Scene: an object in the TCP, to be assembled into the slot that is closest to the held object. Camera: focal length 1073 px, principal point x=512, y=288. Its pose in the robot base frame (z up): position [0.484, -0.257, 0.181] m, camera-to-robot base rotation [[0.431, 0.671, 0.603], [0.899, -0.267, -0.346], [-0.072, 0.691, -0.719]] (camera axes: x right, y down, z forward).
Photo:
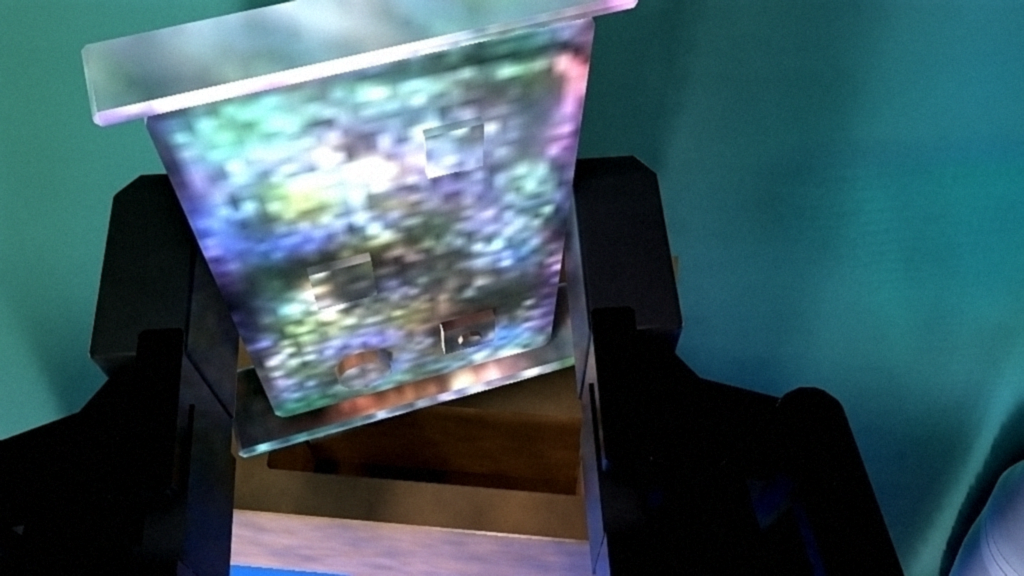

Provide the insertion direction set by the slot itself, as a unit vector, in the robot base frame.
[0.84, -0.43, -0.34]
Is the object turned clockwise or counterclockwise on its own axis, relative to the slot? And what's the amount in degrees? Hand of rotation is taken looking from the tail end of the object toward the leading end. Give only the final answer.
23° counterclockwise
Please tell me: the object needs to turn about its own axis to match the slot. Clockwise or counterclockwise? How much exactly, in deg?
23° clockwise
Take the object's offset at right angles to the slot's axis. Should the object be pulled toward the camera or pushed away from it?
pulled
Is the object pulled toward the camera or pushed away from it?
pushed
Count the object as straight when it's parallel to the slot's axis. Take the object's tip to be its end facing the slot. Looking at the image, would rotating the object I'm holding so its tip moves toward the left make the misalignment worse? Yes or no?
Yes
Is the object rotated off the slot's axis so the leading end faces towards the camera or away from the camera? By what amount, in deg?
1° towards
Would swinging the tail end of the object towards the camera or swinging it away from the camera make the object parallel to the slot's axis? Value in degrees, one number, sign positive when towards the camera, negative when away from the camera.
1
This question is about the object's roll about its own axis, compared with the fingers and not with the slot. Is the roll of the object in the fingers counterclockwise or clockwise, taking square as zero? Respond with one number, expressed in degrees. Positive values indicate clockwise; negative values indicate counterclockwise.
-14
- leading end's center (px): x=412, y=369
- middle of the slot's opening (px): x=429, y=443
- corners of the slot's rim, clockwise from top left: x=280, y=392, x=589, y=418, x=585, y=496, x=265, y=468
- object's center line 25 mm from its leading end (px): x=399, y=272
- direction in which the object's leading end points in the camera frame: [-0.03, 0.47, 0.88]
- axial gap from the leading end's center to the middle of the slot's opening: 24.6 mm
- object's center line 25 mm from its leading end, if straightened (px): x=393, y=278
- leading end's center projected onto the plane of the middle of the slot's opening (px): x=425, y=433
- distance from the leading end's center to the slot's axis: 1.6 mm
